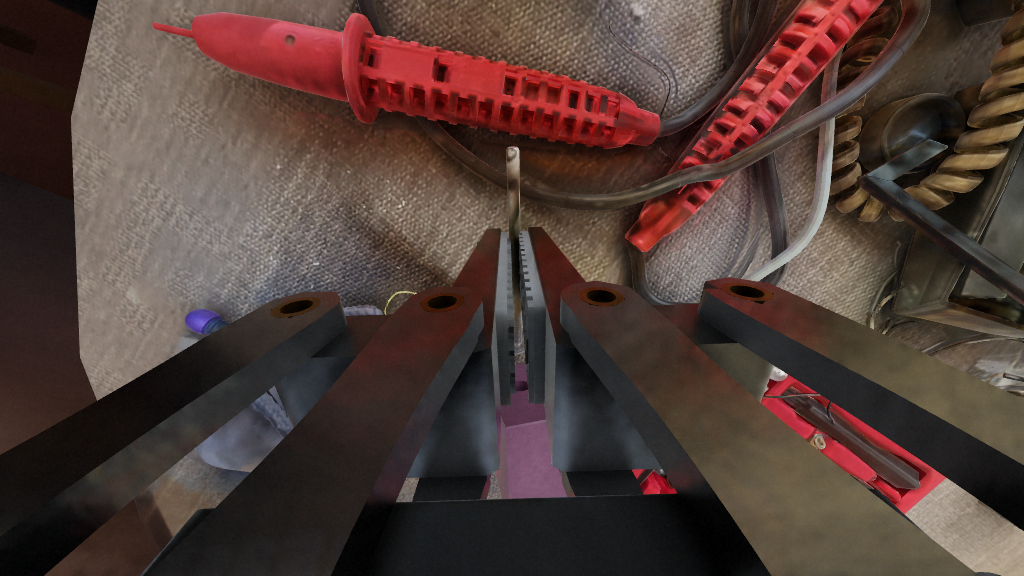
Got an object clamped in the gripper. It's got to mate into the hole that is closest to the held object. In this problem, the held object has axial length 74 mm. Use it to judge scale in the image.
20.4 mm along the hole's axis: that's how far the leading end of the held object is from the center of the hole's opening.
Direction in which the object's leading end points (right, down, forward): [0.03, 0.85, 0.52]
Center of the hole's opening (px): [520, 385]
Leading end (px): [517, 350]
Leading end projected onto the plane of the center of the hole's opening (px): [518, 396]
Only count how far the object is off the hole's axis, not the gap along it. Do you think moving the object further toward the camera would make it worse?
Yes
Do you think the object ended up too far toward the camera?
Yes
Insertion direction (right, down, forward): [0.03, 0.97, 0.23]
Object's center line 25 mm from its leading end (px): [516, 297]
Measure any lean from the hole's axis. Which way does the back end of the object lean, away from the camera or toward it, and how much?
Toward the camera, 18 degrees.
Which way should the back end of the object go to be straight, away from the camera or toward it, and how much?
Away from the camera, 18 degrees.
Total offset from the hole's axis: 8.2 mm
